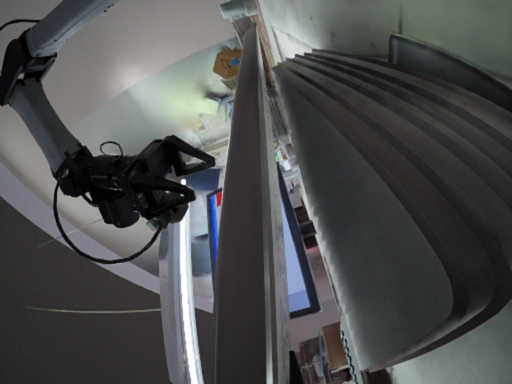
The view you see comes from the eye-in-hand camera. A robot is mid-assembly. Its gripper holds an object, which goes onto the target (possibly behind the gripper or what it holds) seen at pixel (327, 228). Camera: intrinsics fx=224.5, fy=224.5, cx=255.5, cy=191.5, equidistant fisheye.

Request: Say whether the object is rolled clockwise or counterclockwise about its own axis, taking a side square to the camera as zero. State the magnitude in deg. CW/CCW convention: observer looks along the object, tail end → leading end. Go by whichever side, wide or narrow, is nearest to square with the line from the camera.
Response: 28 degrees counterclockwise

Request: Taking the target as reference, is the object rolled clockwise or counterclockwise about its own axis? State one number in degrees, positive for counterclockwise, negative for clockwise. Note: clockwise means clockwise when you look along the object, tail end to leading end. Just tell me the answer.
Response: -12

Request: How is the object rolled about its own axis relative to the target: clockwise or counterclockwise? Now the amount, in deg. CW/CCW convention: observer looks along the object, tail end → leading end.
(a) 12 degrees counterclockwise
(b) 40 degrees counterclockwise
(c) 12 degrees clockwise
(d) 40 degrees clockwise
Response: c

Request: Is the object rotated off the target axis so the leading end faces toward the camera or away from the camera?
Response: away

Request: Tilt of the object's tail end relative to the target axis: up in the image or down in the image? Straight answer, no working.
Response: up

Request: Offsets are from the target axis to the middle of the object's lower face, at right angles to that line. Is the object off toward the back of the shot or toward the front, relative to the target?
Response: Toward the front

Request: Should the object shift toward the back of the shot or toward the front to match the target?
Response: Toward the back

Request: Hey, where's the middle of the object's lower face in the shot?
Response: x=282, y=231

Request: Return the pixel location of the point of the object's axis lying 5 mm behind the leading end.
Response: x=275, y=231

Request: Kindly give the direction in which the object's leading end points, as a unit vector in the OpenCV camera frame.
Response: [0.99, -0.10, -0.11]

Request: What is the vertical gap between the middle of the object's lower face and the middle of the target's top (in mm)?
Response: 32.8

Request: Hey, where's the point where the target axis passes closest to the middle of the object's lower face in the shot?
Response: x=287, y=241

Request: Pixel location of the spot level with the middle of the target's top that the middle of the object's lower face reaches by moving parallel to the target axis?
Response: x=328, y=216

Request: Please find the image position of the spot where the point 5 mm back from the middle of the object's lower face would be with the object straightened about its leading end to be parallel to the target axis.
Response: x=275, y=233

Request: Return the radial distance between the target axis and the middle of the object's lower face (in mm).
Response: 23.5
